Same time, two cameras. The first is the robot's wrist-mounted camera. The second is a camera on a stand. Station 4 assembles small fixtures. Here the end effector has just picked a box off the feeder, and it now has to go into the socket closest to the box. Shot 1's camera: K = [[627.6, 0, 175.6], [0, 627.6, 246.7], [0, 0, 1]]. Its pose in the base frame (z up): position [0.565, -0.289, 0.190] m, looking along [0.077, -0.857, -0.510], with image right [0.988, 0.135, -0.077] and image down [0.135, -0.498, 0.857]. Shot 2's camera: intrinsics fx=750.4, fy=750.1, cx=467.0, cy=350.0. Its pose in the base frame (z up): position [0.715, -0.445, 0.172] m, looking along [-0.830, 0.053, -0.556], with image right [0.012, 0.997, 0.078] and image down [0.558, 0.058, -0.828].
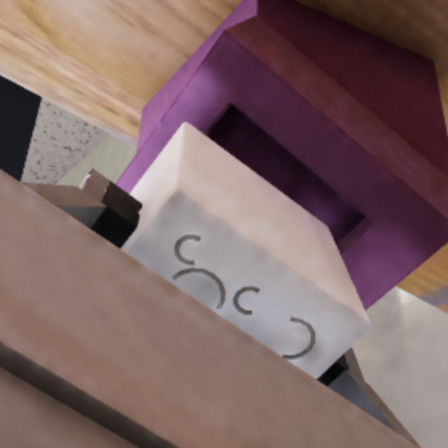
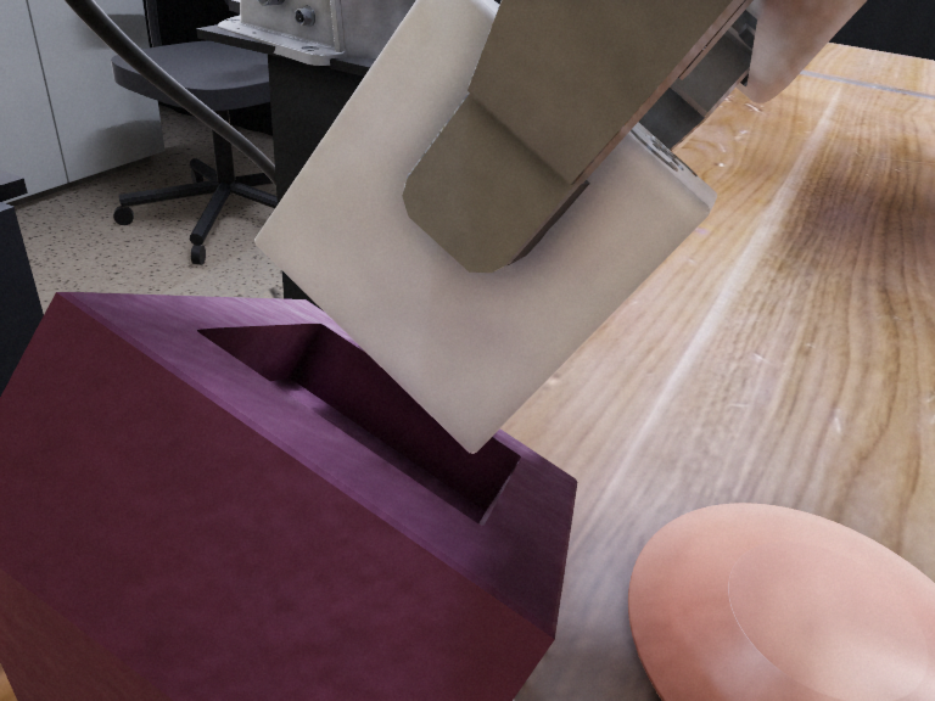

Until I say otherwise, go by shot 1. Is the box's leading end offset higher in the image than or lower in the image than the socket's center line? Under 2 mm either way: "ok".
ok

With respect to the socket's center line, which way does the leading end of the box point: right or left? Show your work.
Leading end at [203, 241]
30 mm back along its center line: [202, 291]
If it were straight, that would be at [167, 289]
The difference has a component of 34.2 px right
At about 3.76 px/mm, that's 34.2 / 3.76 = 9.1 mm
Its tail end leans asin(9.1 / 30) = 18° that way, so its leading end points left
=> Left
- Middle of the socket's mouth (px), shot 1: [244, 225]
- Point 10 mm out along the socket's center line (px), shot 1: [235, 238]
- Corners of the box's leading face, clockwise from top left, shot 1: [185, 119], [329, 226], [218, 345], [81, 256]
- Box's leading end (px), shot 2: [419, 318]
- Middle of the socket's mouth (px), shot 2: [384, 403]
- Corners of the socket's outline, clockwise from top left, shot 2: [193, 328], [321, 322], [521, 456], [483, 527]
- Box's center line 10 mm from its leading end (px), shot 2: [449, 282]
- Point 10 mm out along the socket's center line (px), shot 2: [411, 359]
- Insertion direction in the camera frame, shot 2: [-0.53, 0.84, 0.14]
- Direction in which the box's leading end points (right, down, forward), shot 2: [-0.61, 0.69, 0.39]
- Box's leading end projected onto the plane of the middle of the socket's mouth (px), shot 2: [376, 387]
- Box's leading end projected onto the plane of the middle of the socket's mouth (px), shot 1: [218, 220]
